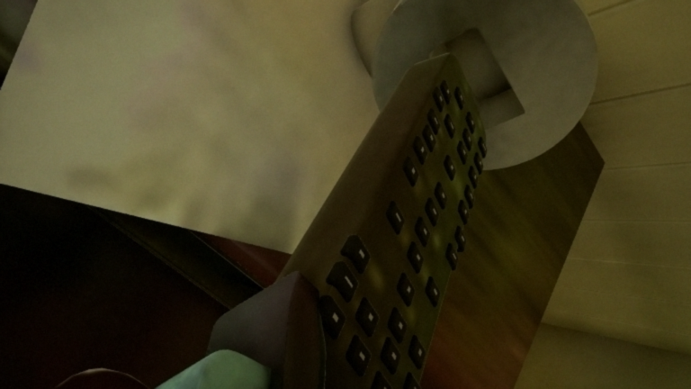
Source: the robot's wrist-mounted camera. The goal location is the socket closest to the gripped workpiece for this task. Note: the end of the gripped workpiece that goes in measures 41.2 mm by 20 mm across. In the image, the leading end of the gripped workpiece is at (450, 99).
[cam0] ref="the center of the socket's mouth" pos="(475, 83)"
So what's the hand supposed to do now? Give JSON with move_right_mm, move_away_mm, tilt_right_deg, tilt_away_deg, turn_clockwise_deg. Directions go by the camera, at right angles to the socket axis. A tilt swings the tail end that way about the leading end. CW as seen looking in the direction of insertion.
{"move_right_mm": 8.3, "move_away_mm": 3.2, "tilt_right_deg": 5, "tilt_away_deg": -2, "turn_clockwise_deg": -9}
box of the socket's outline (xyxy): [430, 27, 524, 130]
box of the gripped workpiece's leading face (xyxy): [417, 55, 485, 138]
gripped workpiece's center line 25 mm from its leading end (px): (435, 135)
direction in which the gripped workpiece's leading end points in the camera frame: [0.37, -0.63, 0.68]
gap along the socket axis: 23.3 mm
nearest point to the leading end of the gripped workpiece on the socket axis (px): (471, 110)
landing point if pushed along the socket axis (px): (457, 73)
